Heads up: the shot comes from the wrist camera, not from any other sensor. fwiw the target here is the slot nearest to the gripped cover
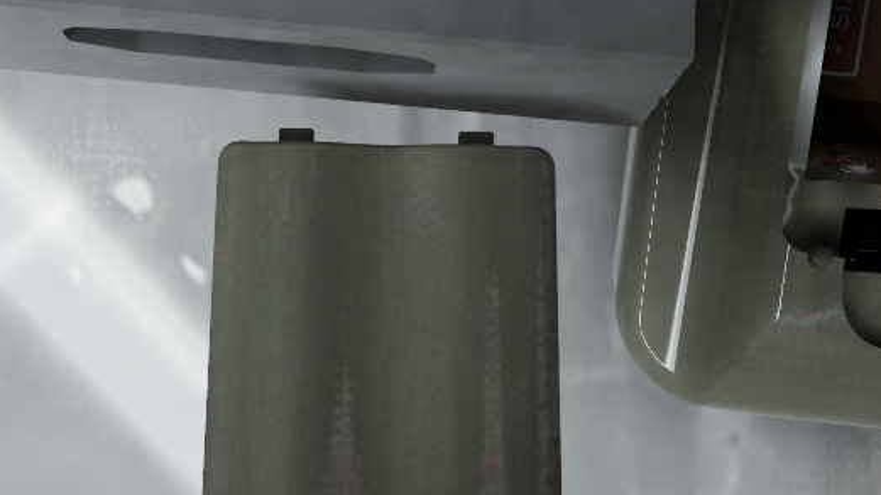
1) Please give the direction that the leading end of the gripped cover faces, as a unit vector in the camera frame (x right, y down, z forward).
[0.02, -0.96, 0.28]
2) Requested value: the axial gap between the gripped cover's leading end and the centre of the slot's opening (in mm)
4.5 mm
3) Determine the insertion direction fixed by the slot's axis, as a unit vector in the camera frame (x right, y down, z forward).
[0.10, -0.95, 0.30]
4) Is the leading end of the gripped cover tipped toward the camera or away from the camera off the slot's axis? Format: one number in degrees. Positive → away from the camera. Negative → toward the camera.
-1
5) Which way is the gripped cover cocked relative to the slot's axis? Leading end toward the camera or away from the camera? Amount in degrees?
Toward, 1 degree
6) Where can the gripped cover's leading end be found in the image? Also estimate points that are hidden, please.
[386, 127]
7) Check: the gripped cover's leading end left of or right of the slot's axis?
Right
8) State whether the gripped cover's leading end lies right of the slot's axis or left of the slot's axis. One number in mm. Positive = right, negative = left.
10.7
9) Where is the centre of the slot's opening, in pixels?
[248, 51]
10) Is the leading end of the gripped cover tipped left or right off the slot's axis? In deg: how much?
Left, 4 degrees
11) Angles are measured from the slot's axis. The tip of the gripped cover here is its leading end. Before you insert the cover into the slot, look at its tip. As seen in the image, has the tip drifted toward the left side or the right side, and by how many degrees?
The left side, 4 degrees
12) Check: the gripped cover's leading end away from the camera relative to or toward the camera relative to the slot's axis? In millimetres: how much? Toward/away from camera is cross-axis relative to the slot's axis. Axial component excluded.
Away, 0.8 mm
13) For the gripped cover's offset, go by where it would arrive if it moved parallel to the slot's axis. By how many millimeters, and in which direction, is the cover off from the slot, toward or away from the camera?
0.8 mm away from the camera
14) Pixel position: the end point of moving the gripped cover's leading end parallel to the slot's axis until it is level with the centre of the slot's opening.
[391, 69]
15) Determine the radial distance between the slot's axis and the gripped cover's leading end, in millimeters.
10.7 mm
